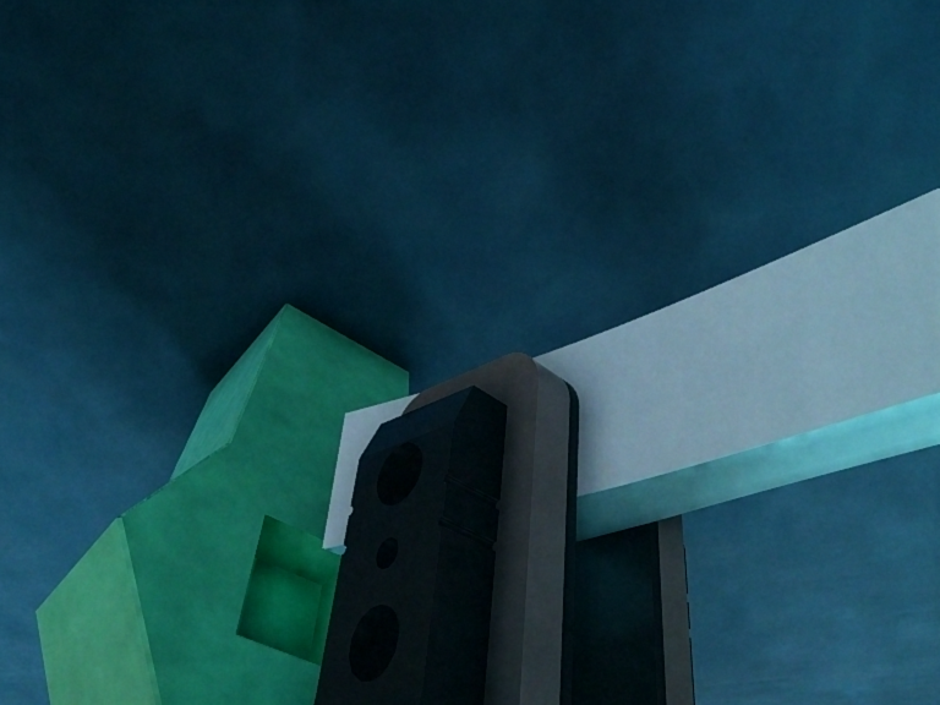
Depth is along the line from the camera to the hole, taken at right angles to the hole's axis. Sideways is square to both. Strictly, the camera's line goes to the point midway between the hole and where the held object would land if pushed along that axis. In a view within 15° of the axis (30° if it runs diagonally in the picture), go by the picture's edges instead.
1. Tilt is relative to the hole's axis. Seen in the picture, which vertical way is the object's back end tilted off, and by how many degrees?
Down, 14°
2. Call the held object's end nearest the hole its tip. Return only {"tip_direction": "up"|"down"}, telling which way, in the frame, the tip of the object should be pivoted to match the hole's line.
{"tip_direction": "down"}
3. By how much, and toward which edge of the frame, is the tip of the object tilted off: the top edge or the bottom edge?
14° toward the top edge
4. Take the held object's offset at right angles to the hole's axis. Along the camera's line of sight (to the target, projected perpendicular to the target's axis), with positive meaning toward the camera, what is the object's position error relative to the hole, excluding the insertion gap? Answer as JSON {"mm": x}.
{"mm": 1}
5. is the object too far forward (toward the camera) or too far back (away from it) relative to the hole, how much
too far forward, 1 mm
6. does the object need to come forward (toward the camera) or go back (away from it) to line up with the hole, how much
back, 1 mm
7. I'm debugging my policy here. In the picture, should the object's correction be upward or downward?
Downward
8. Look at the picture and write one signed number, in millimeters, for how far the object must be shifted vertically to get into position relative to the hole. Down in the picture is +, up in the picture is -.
+3 mm
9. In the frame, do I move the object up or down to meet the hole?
down
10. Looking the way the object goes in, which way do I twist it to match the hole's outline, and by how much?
Clockwise, 8°
